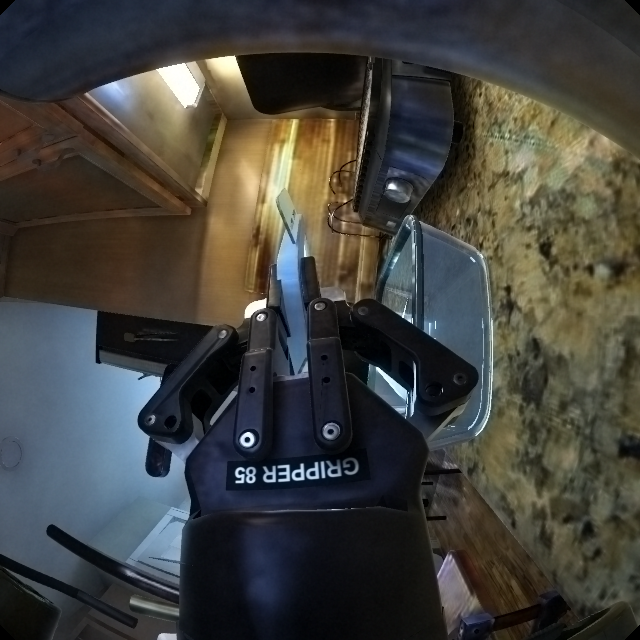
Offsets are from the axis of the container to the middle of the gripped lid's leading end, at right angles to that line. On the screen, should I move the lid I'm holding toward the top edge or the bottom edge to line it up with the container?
bottom
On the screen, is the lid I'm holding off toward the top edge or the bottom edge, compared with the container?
top
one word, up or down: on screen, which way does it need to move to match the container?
down
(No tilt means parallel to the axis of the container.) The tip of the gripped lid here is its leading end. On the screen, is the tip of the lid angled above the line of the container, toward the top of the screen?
Yes
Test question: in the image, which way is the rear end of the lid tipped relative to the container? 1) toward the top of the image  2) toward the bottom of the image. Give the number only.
2
